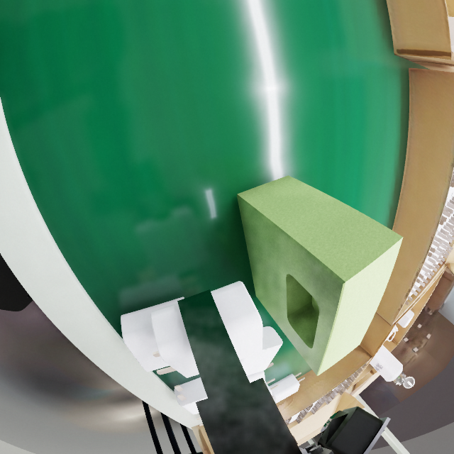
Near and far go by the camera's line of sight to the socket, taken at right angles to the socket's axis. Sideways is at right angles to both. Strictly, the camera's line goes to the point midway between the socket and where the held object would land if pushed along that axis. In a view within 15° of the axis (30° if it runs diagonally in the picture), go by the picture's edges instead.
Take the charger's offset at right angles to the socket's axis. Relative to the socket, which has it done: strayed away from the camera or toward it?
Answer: away
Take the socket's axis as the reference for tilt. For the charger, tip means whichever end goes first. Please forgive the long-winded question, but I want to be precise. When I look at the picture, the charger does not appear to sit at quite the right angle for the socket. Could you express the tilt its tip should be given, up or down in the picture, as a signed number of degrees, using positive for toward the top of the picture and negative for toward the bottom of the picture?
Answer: +5°
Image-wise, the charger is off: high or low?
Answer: High
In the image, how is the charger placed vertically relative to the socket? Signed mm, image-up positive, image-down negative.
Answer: +11.4 mm
